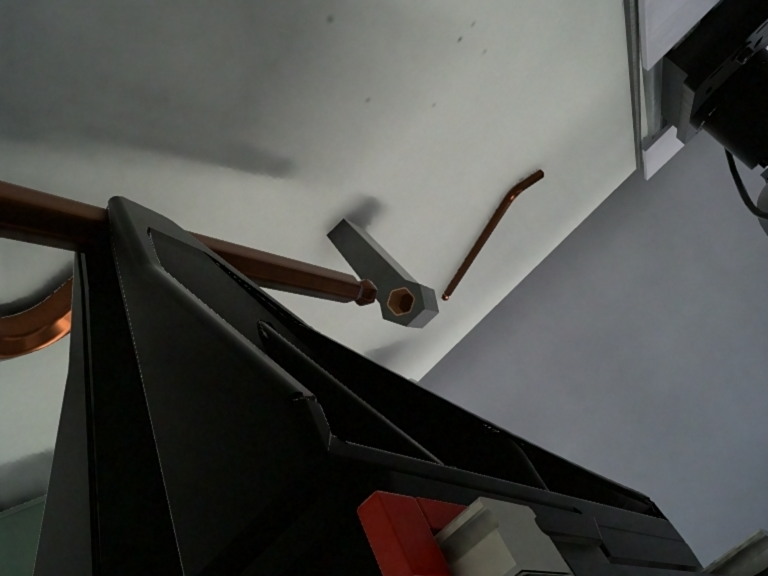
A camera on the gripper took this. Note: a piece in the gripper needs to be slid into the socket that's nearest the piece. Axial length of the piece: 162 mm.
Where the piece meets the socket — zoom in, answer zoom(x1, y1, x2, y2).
zoom(290, 220, 450, 380)
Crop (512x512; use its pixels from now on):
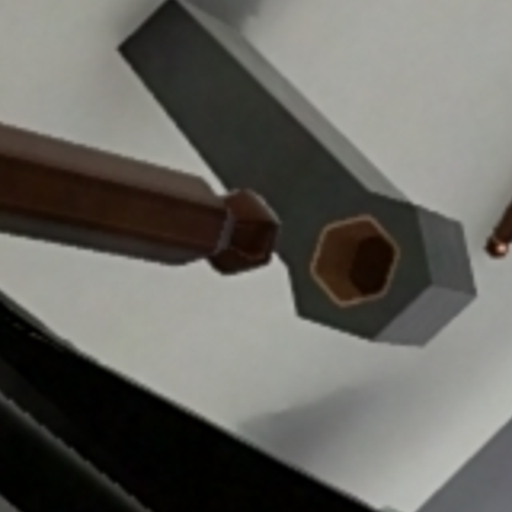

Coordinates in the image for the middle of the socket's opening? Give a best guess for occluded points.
(354, 260)

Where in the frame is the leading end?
(257, 237)

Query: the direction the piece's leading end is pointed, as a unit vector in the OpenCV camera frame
[0.48, 0.13, 0.87]

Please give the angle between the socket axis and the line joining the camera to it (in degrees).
15°

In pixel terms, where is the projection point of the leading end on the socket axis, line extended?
(226, 227)

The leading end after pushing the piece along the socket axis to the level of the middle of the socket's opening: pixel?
(380, 268)

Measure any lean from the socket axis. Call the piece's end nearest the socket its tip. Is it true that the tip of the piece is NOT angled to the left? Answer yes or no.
yes

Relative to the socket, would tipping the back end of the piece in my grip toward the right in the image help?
Yes

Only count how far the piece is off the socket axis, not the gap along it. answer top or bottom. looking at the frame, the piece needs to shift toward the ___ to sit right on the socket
top

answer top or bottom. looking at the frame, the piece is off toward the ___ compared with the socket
bottom

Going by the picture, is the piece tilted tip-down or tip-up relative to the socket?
tip-down

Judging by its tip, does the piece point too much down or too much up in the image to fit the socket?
down
